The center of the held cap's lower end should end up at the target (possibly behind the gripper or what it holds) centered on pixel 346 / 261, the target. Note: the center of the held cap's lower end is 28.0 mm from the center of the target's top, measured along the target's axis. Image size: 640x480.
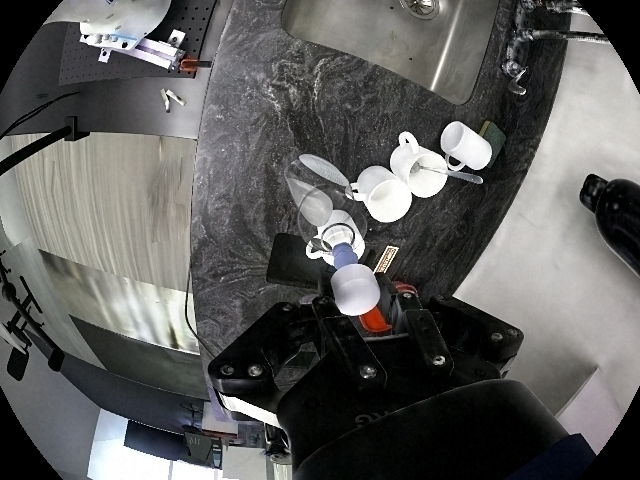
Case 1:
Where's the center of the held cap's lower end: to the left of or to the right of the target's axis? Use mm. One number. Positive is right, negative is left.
-0.2
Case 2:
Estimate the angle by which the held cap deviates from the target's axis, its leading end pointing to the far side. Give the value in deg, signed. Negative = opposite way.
7.1
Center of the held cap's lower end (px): [352, 282]
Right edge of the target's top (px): [358, 257]
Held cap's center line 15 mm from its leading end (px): [356, 296]
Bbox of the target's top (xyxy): [333, 251, 358, 271]
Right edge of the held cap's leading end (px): [374, 275]
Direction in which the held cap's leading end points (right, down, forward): [-0.08, -0.46, 0.89]
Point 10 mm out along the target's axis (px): [348, 269]
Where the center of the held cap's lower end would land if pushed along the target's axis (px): [344, 258]
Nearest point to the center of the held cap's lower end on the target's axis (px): [353, 286]
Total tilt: 7.1 degrees
